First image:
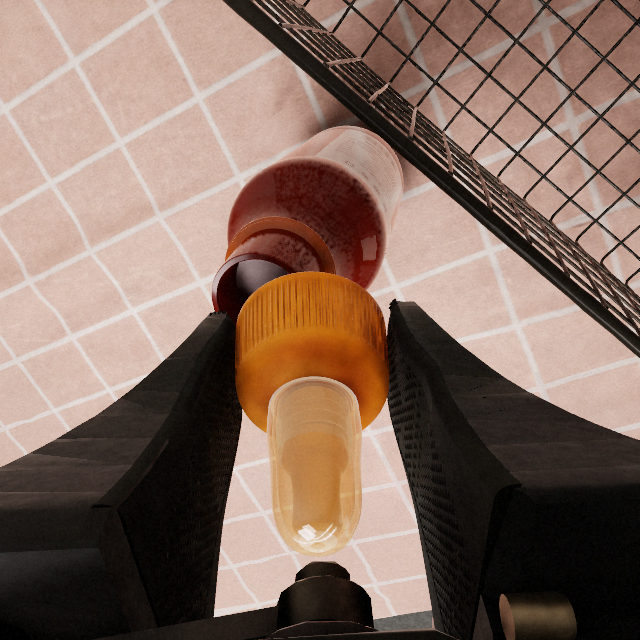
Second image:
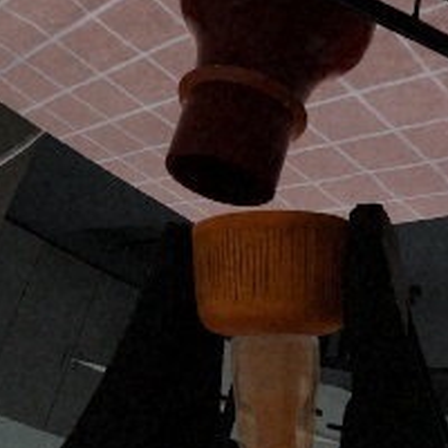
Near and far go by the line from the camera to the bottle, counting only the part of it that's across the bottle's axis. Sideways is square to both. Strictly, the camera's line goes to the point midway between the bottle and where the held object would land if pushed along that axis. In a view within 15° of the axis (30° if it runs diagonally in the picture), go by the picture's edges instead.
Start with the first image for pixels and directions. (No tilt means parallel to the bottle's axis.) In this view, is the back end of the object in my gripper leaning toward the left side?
No

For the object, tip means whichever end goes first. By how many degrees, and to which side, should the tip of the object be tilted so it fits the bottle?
16.6° to the right

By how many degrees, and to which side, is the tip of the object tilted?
16.6° to the left

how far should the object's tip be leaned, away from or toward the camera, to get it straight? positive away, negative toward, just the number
+5.0°

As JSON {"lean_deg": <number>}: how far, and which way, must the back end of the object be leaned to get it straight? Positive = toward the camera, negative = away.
{"lean_deg": 5.0}

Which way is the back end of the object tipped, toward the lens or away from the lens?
Away from the lens

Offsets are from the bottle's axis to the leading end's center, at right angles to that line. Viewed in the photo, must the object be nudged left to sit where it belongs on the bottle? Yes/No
Yes
